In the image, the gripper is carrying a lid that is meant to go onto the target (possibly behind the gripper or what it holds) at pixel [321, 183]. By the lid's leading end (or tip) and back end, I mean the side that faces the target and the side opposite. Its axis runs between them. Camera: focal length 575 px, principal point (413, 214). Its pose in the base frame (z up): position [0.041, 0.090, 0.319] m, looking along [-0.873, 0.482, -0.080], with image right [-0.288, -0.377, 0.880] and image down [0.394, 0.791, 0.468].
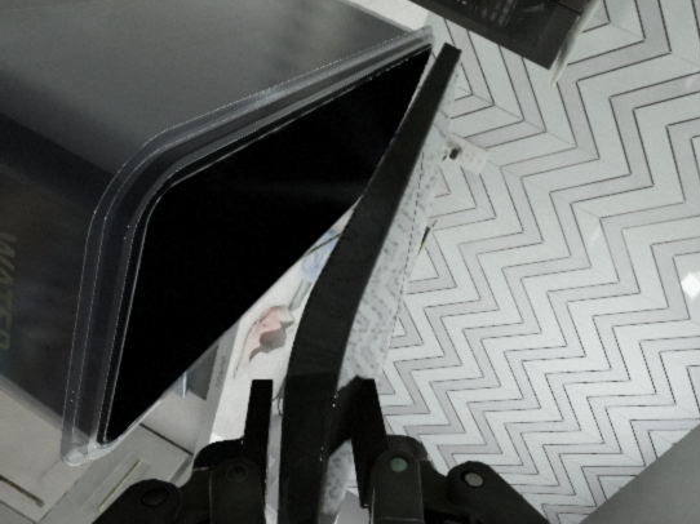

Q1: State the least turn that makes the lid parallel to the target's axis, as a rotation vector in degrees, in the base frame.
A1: [-13, 8, 0]
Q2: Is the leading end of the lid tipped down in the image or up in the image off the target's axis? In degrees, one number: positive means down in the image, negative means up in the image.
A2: 15
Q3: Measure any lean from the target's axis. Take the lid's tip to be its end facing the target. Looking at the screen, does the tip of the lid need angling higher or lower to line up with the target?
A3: Higher
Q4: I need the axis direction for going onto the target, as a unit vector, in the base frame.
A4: [0.00, 0.00, -1.00]
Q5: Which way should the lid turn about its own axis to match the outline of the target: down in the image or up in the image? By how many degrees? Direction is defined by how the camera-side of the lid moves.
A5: up, 4 degrees
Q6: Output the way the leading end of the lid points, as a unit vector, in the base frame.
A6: [0.13, 0.23, -0.96]
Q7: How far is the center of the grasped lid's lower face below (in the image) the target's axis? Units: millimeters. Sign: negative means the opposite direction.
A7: 6
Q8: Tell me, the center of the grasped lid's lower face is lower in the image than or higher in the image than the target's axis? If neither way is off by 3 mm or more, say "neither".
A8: lower
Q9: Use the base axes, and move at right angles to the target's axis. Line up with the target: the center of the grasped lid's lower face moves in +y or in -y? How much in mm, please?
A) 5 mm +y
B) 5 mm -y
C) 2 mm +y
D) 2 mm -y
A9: B
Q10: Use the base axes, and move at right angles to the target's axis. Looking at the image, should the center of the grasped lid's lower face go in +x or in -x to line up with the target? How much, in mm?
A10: -x, 3 mm
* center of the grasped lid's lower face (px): (388, 232)
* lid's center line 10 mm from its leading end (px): (407, 236)
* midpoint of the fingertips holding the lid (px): (314, 401)
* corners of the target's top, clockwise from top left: (135, 179), (441, 32), (377, 184), (81, 485)
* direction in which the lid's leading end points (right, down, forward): [-0.97, -0.22, 0.07]
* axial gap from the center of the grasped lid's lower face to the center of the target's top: 42 mm
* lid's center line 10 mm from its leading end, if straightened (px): (405, 241)
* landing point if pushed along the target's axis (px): (316, 194)
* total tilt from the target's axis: 15 degrees
